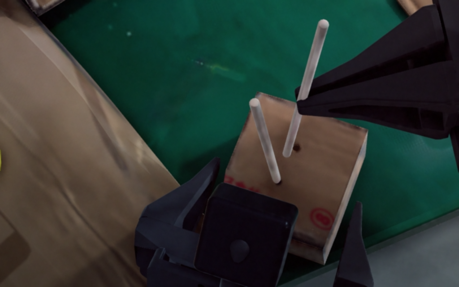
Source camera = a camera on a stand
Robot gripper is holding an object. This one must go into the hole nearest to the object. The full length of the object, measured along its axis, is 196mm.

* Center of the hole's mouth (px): [296, 147]
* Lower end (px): [286, 153]
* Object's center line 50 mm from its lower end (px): [293, 128]
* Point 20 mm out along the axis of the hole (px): [296, 138]
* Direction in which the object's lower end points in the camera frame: [-0.03, 0.28, 0.96]
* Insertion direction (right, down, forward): [0.06, 0.27, 0.96]
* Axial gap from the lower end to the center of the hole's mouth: 11.2 mm
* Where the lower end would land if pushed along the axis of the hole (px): [286, 158]
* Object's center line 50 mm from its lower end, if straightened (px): [285, 130]

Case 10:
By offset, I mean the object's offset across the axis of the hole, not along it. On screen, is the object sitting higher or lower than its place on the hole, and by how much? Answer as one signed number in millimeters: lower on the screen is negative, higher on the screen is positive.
-6.9 mm

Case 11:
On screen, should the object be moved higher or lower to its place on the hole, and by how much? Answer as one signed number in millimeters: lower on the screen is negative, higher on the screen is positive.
+6.9 mm

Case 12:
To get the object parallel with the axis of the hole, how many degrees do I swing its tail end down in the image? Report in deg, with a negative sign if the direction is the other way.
1

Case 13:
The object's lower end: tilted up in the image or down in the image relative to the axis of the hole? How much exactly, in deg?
Down, 1°

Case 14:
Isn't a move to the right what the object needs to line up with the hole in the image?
Yes

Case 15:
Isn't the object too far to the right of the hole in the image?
No

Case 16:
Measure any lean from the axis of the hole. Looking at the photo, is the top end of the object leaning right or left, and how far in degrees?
Right, 5°

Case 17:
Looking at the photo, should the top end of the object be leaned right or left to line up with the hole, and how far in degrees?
Left, 5°
